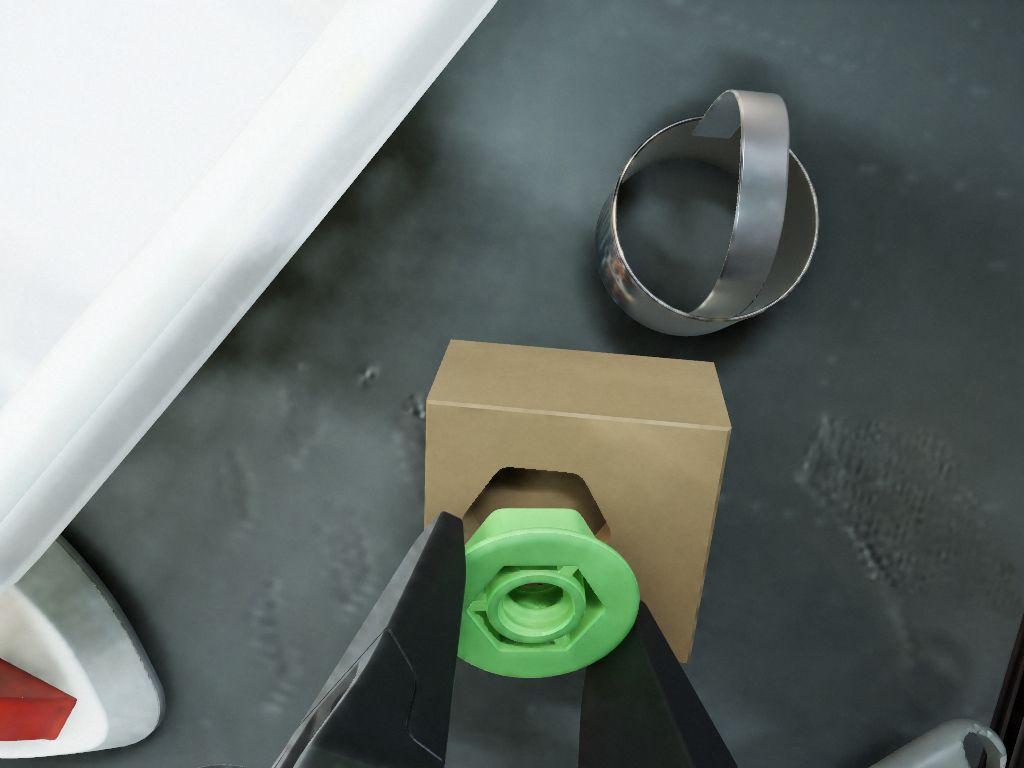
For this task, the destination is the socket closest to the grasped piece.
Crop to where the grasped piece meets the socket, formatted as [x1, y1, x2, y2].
[450, 400, 710, 660]
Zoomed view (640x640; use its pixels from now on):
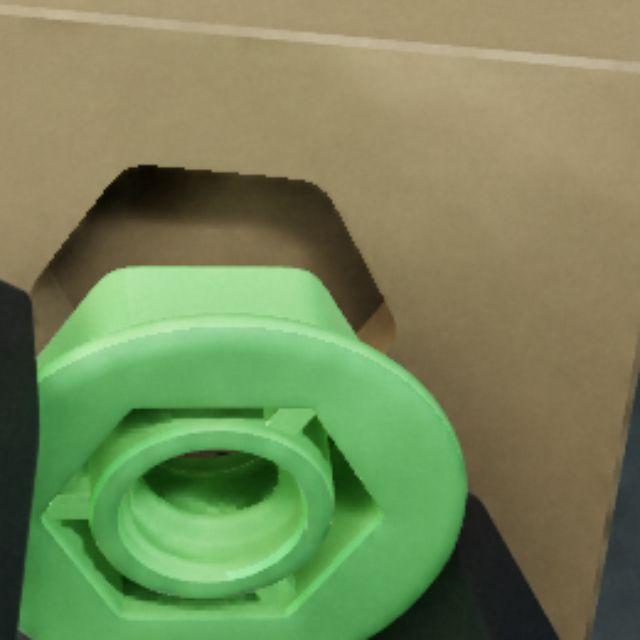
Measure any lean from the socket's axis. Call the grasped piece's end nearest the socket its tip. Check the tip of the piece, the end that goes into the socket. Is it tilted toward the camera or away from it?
Toward the camera
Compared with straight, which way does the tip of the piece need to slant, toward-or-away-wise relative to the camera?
Away from the camera
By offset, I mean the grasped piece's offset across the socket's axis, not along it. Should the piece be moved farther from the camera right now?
Yes
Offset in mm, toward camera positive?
2 mm
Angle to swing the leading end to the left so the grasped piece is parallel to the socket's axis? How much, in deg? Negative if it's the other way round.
-8
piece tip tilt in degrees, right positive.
-8
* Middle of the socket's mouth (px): (212, 315)
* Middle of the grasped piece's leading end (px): (201, 391)
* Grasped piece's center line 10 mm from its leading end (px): (210, 495)
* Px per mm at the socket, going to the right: 13.0
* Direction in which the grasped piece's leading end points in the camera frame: [-0.05, -0.55, 0.83]
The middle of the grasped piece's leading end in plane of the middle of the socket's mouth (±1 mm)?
No
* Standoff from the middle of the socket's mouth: 1.2 cm
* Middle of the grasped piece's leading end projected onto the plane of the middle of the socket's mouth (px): (212, 297)
